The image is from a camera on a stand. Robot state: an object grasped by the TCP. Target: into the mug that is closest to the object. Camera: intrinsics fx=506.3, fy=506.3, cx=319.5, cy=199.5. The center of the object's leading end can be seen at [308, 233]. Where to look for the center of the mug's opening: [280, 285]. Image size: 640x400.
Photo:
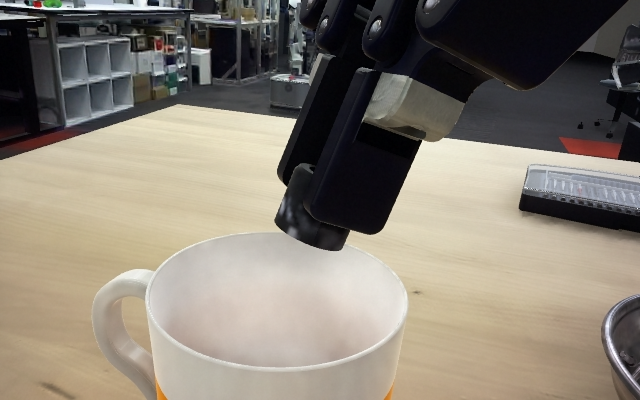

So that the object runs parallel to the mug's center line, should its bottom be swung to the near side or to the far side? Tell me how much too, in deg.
Far side, 8°
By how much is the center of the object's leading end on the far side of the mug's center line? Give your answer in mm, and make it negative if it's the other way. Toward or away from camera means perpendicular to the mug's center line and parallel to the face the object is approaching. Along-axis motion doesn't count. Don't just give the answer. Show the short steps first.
Bottom at [308, 233], mug at [280, 285]
Gap along the axis ≈ 15.3 mm
Pushed straight in, it lands at [305, 281]
Its miss has a component of 4.8 px to the far side
Scale that way ≈ 1.82 px/mm
Offset = 4.8 / 1.82 = 2.6 mm
=> 2.6
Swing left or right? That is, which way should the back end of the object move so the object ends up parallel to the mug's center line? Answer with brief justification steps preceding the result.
Bottom at [308, 233]
10 mm back along its center line: [322, 200]
If it were straight, that would be at [310, 199]
The difference has a component of 11.7 px right
At about 3.7 px/mm, that's 11.7 / 3.7 = 3.2 mm
Its back end leans asin(3.2 / 10) = 19° that way, so its bottom points left
=> Left
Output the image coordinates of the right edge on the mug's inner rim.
[402, 291]
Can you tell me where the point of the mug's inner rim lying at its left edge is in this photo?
[154, 278]
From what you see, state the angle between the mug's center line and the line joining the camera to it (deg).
59°
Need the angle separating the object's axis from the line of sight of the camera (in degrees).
74°
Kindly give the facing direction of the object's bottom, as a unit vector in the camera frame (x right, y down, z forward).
[-0.38, 0.90, 0.21]
